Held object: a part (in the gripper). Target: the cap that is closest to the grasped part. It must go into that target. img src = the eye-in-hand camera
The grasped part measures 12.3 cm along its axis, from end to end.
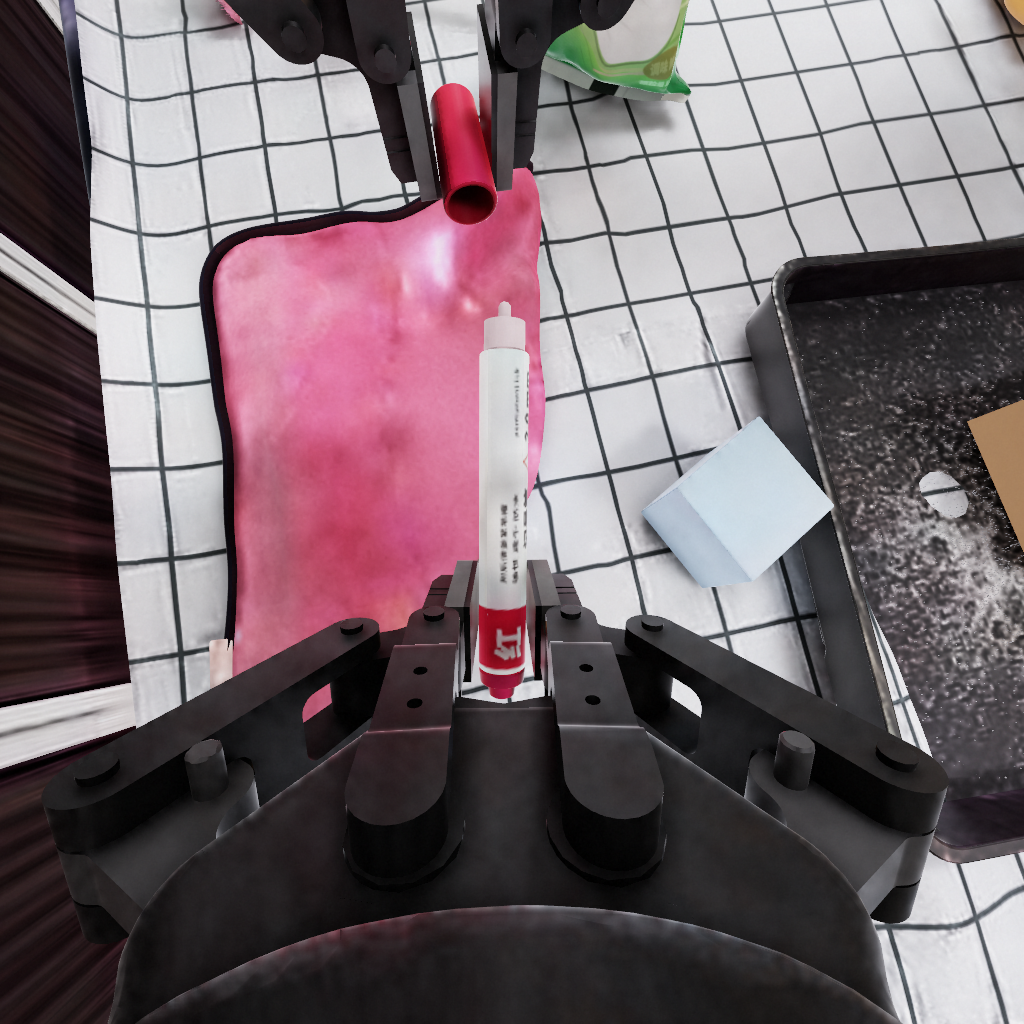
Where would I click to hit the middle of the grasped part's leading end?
[504, 301]
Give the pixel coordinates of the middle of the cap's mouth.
[471, 204]
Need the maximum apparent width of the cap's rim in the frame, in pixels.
46 px
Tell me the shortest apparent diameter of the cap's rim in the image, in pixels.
37 px
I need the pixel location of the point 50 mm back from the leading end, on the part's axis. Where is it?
[503, 468]
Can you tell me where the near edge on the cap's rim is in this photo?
[466, 185]
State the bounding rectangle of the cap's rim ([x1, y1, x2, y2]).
[448, 185, 493, 223]
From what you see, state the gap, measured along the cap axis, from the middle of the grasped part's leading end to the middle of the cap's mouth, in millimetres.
30.0 mm
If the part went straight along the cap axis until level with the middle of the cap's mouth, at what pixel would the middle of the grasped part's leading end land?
[488, 215]
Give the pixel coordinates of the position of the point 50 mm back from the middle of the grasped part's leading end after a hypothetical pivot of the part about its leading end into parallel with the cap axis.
[535, 460]
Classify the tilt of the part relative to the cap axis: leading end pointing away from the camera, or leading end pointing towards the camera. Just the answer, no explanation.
Towards
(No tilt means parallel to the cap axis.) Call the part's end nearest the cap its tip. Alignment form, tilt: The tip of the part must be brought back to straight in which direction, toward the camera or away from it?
The tip must be brought back 15° away from the camera.
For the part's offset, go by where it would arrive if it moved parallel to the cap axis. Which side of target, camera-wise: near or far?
Far.
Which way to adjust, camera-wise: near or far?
Near.
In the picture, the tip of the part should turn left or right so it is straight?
left
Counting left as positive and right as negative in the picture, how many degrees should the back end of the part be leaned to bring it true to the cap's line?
-12°
